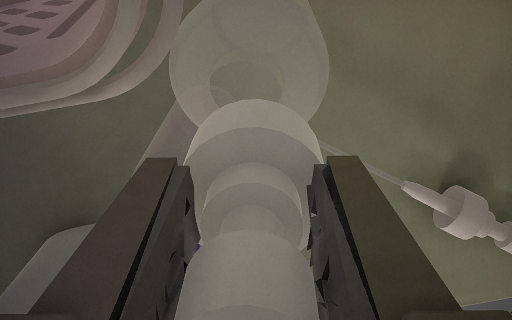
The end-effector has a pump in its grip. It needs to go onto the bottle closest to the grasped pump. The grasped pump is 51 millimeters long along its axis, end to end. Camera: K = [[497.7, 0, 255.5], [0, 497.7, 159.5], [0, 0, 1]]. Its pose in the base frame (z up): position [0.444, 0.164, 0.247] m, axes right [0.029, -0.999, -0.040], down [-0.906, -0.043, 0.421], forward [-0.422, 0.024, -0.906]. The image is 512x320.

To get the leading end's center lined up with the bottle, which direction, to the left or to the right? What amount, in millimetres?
Left, 4 mm
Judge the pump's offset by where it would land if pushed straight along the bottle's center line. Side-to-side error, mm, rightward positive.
4 mm
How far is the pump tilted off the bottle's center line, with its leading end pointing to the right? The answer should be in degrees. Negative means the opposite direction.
-1
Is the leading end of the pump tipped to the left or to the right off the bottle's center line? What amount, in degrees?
Left, 1°
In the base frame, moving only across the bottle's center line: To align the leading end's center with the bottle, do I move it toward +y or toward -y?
+y
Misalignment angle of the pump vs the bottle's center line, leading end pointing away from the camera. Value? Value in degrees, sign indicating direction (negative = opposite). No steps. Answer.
0
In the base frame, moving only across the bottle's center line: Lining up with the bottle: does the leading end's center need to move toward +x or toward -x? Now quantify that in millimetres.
+x, 3 mm
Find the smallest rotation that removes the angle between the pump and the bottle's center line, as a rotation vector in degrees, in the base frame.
[-1, 0, 0]
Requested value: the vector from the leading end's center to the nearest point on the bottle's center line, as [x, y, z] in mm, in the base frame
[3.2, 4.1, 0.0]
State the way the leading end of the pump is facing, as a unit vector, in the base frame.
[0.01, 0.01, -1.00]
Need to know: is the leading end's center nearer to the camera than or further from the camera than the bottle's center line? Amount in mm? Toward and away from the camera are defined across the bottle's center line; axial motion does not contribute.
Further, 3 mm
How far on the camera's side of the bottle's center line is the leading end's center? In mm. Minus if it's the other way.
-3
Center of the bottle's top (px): (246,84)
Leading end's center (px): (255,161)
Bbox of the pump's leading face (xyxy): [189, 98, 320, 217]
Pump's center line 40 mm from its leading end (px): (245,308)
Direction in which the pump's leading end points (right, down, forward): [0.03, -0.43, 0.90]
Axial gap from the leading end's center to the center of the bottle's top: 40 mm
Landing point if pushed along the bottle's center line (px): (261,96)
